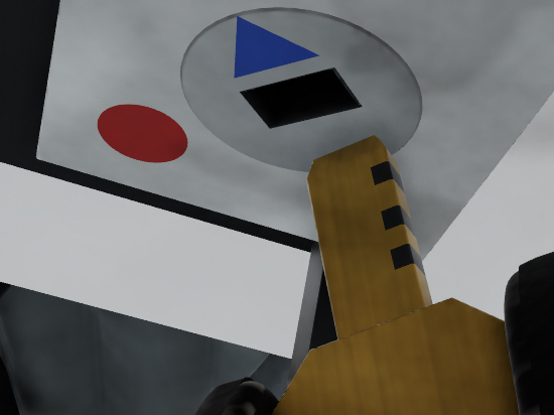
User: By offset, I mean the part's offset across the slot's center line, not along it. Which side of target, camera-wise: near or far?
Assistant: Near.
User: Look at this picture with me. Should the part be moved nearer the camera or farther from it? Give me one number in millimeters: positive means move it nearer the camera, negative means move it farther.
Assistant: -3.7 mm
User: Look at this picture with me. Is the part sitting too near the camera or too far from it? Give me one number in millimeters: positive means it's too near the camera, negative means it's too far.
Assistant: +3.7 mm
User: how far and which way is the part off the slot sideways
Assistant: 6.5 mm right
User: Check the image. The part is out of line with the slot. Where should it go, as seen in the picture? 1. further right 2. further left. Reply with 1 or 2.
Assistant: 2
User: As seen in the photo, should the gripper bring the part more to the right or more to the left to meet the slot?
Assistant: It should bring it more to the left.
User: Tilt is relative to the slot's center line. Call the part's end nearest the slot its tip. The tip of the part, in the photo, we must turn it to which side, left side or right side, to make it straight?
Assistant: right
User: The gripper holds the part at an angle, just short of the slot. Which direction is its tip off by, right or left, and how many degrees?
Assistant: Left, 18 degrees
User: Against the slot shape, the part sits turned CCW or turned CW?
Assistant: CW
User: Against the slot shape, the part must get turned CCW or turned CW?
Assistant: CCW
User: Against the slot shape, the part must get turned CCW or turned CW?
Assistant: CCW
